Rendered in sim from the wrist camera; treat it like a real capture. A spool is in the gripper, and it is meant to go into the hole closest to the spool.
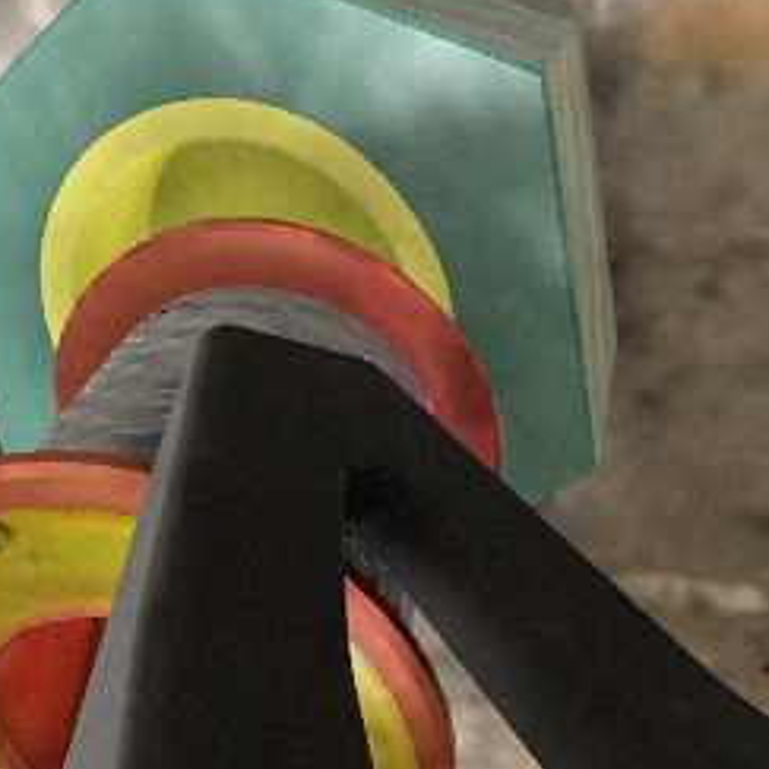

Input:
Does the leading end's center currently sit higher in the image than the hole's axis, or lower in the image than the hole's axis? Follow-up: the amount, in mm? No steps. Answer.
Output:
higher, 2.6 mm

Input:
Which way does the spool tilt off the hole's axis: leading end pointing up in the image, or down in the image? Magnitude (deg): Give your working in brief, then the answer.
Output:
Leading end at [273, 421]
10 mm back along its center line: [248, 476]
If it were straight, that would be at [240, 466]
The difference has a component of 9.2 px down in the image
At about 9.07 px/mm, that's 9.2 / 9.07 = 1.0 mm
Its tail end leans asin(1.0 / 10) = 6° that way, so its leading end points up in the image
Final answer: up, 6°

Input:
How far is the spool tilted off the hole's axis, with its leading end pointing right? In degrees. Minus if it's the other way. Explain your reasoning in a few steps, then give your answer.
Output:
Leading end at [273, 421]
10 mm back along its center line: [248, 476]
If it were straight, that would be at [240, 466]
The difference has a component of 7.0 px right
At about 9.94 px/mm, that's 7.0 / 9.94 = 0.7 mm
Its tail end leans asin(0.7 / 10) = 4° that way, so its leading end points left
Final answer: -4

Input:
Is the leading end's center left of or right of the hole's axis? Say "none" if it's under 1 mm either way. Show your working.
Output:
Leading end at [273, 421], hole at [236, 314]
Gap along the axis ≈ 32.4 mm
Pushed straight in, it lands at [352, 310]
Its miss has a component of 116.4 px right
Scale that way ≈ 7.43 px/mm
Offset = 116.4 / 7.43 = 15.7 mm
Final answer: right

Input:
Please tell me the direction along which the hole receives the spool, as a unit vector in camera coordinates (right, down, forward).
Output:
[0.32, -0.39, 0.86]

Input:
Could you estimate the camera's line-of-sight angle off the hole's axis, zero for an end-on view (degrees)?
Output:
29°

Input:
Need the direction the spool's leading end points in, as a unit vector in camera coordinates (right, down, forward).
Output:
[0.25, -0.49, 0.83]
